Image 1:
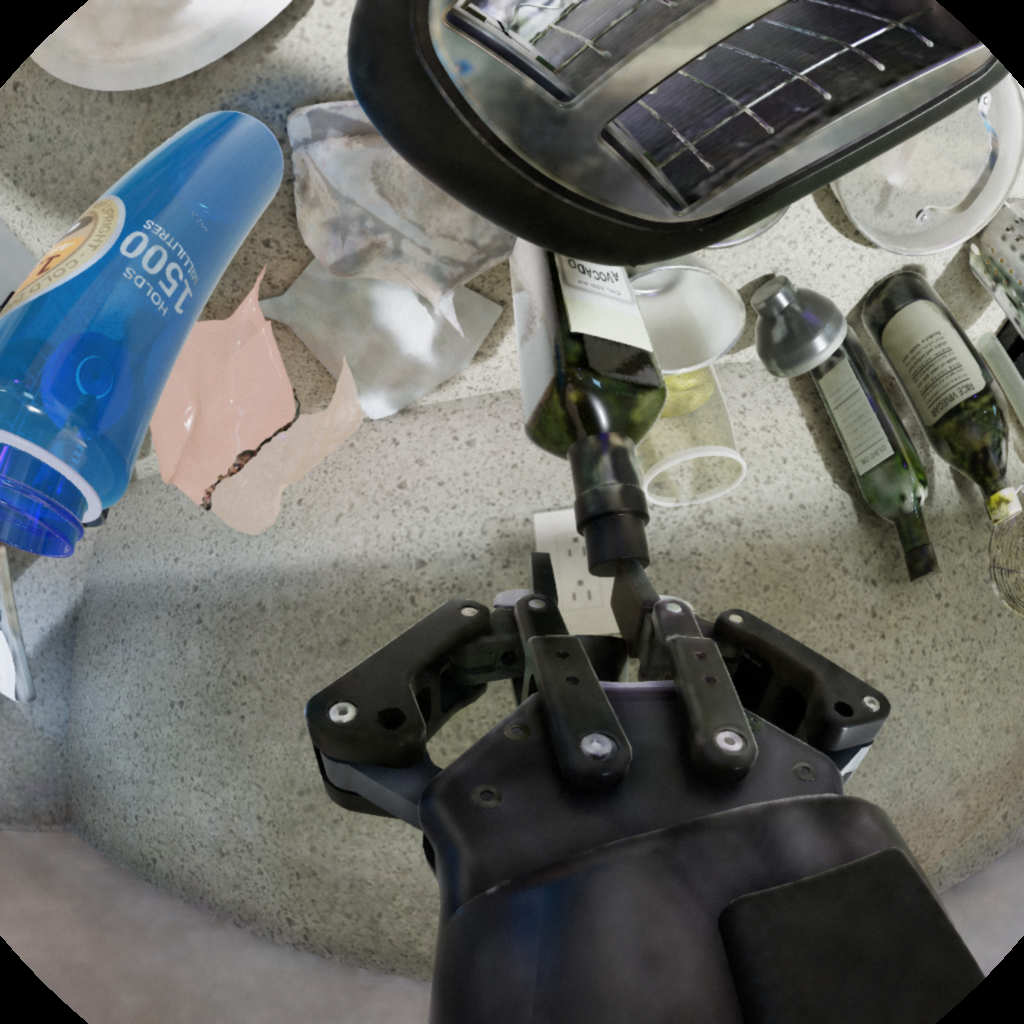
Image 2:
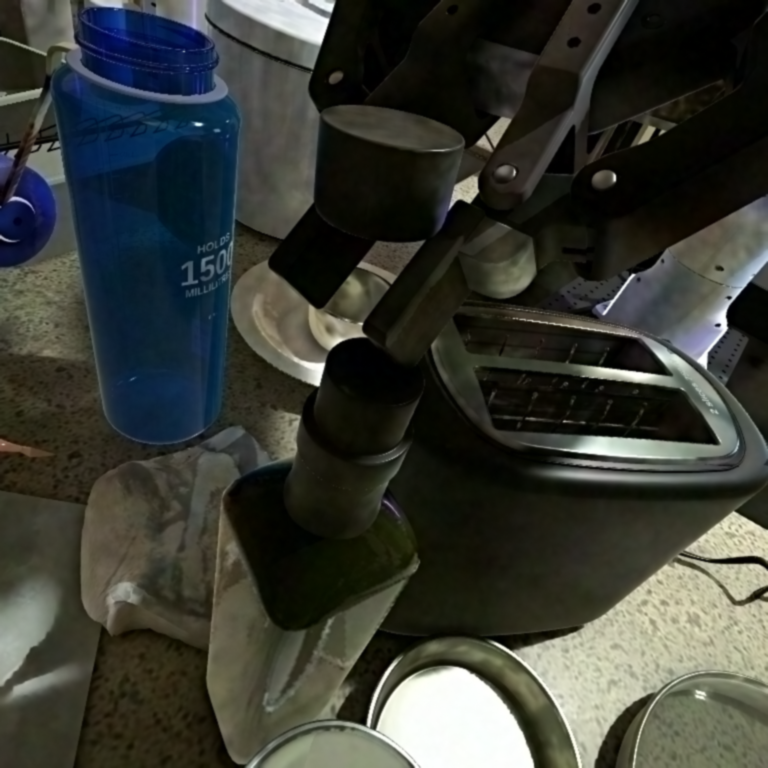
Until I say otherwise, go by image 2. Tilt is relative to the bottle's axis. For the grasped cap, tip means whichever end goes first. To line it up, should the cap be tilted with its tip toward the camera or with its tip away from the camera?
Tilt it 2.2° with its tip away from the camera.

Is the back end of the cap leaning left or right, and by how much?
Left, 6.3°

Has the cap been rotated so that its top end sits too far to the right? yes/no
no

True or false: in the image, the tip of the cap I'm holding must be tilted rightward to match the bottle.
False

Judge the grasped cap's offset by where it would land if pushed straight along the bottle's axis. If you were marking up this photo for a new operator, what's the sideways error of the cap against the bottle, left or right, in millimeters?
Left, 10.1 mm

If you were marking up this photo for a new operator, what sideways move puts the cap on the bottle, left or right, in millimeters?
Right, 10.1 mm

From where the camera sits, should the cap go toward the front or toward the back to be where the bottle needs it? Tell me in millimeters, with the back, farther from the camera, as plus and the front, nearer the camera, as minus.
-18.7 mm

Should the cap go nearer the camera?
Yes

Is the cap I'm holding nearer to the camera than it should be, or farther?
It's farther than it should be.
